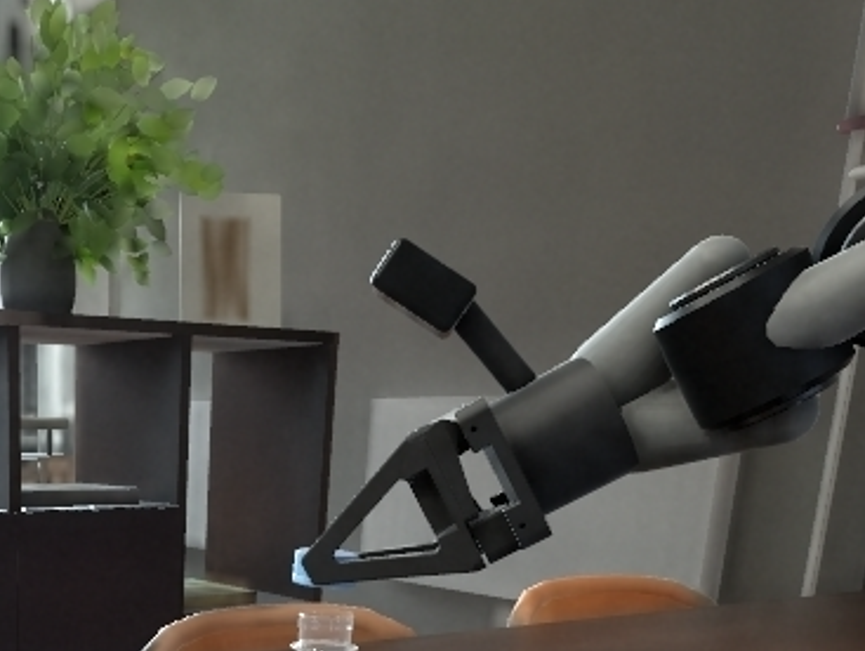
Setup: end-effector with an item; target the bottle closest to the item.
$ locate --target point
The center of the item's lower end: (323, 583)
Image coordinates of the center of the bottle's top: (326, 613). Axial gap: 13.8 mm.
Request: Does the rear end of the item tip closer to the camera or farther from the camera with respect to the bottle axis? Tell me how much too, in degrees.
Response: 0°
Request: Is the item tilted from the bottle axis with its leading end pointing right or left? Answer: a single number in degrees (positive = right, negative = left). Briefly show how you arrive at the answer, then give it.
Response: Leading end at (323, 583)
10 mm back along its center line: (326, 563)
If it were straight, that would be at (325, 563)
The difference has a component of 1.3 px right
At about 2.1 px/mm, that's 1.3 / 2.1 = 0.6 mm
Its rear end leans asin(0.6 / 10) = 3° that way, so its leading end points left
Final answer: -3
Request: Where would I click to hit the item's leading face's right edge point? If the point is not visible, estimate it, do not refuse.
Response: (355, 587)
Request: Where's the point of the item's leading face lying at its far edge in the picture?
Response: (324, 579)
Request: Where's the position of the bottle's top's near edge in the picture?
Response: (326, 618)
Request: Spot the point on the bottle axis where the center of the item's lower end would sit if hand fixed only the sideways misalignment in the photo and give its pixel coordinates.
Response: (328, 585)
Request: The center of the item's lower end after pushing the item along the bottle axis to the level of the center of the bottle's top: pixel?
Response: (322, 611)
